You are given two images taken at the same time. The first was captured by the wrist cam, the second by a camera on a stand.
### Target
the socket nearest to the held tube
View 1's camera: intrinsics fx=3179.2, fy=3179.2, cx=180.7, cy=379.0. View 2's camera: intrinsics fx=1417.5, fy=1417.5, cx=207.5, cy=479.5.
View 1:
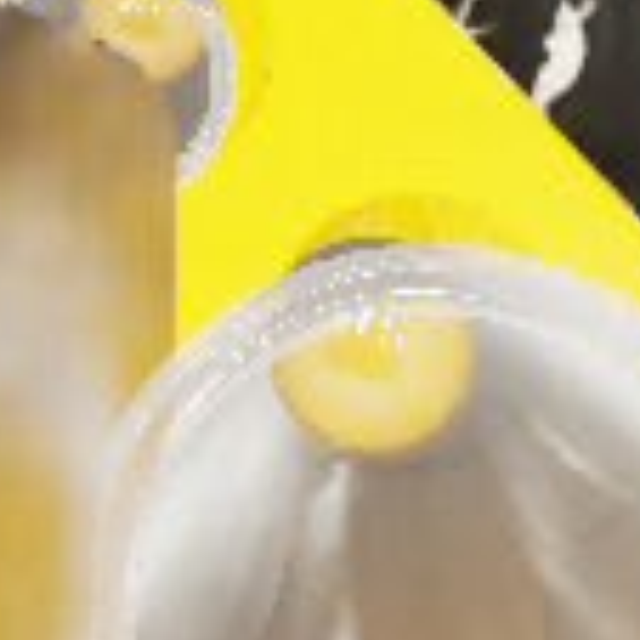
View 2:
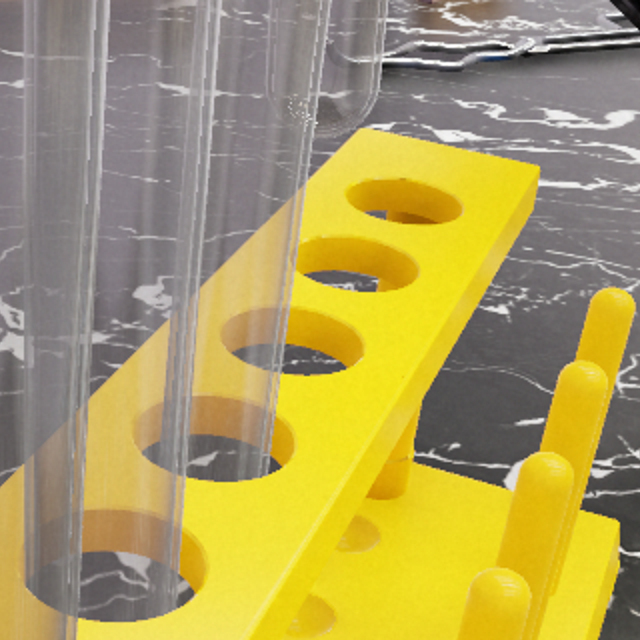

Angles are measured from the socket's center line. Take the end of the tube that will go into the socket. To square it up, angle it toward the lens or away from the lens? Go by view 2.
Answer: Toward the lens
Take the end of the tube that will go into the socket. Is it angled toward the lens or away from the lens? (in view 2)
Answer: Away from the lens
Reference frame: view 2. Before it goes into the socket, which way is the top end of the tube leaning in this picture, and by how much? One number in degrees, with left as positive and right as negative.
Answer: 3°
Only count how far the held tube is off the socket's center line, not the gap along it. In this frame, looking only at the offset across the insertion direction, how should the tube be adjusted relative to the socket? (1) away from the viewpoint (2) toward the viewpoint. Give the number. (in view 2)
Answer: 1
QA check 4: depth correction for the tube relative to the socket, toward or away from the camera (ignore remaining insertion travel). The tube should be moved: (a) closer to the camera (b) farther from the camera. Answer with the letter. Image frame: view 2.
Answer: b
